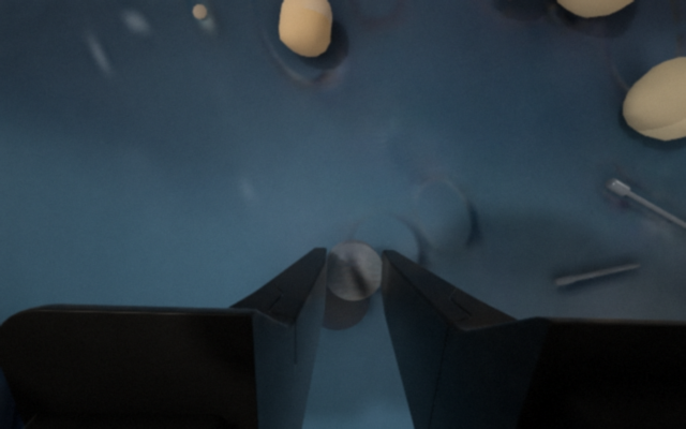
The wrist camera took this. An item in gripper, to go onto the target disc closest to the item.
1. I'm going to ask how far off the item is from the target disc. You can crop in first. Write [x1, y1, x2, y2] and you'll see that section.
[240, 130, 480, 370]
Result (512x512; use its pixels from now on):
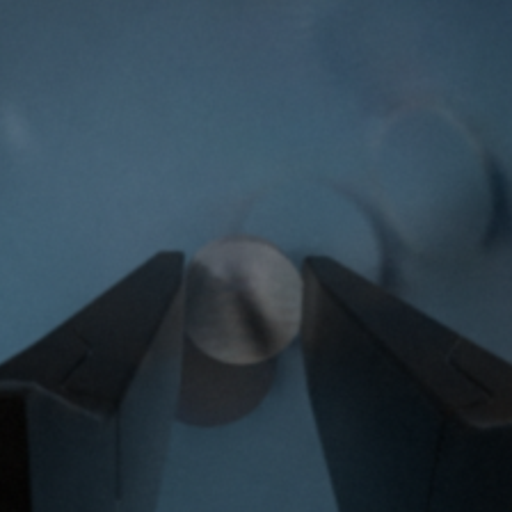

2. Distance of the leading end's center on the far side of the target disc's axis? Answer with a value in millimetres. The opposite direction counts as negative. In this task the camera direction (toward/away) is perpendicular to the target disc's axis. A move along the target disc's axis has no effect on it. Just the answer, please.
-21

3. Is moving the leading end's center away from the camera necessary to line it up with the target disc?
Yes

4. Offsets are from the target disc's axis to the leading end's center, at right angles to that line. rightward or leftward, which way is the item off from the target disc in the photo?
rightward

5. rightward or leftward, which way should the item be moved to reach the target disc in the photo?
leftward
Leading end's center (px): [240, 292]
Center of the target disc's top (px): [207, 359]
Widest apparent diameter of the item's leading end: 121 px
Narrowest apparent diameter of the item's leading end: 116 px
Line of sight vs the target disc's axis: 20 degrees
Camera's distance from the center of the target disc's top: 15.1 cm
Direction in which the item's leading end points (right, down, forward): [-0.04, -0.12, 0.99]
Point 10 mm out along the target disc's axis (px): [208, 377]
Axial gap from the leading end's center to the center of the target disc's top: 30 mm
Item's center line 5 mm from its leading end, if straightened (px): [242, 300]
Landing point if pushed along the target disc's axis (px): [232, 256]
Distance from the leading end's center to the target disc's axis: 23 mm
